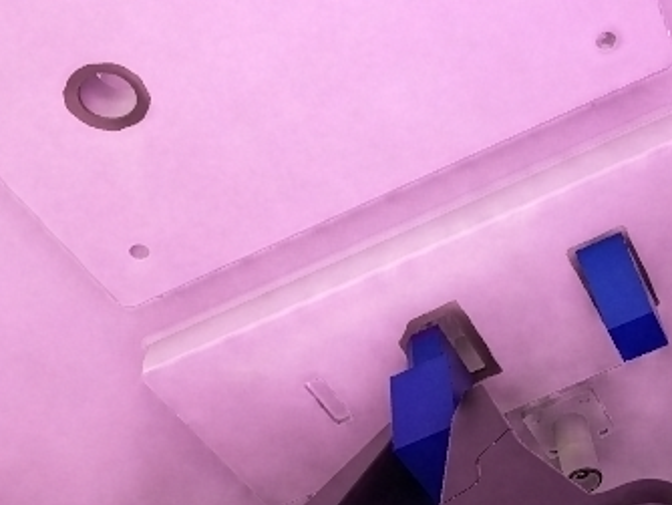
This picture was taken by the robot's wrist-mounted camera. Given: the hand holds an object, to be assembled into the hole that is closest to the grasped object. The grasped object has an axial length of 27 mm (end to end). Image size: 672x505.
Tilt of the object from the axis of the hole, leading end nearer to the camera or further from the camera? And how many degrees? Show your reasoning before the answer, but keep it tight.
If it were straight, the object would be seen about 47° from end-on
It's seen about 47° from end-on
Its rear end leans 47 - 47 = 0°
Answer: 0°
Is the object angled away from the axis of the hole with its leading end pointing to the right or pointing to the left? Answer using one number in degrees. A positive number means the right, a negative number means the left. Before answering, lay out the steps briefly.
Leading end at [437, 357]
20 mm back along its center line: [446, 439]
If it were straight, that would be at [446, 439]
The difference has a component of 0.5 px to the right
At about 5.48 px/mm, that's 0.5 / 5.48 = 0.1 mm
Its rear end leans asin(0.1 / 20) = 0° that way
Answer: 0
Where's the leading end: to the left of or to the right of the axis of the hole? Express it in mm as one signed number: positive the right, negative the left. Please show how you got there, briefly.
Leading end at [437, 357], hole at [447, 351]
Gap along the axis ≈ 0.7 mm
Pushed straight in, it lands at [436, 354]
Its miss has a component of 10.7 px to the left
Scale that way ≈ 4.94 px/mm
Offset = 10.7 / 4.94 = 2.2 mm
Answer: -2.2
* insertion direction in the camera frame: [-0.14, -0.49, 0.86]
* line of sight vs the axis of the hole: 47°
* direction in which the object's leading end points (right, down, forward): [-0.14, -0.49, 0.86]
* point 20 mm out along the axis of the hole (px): [457, 432]
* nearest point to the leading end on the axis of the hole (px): [447, 353]
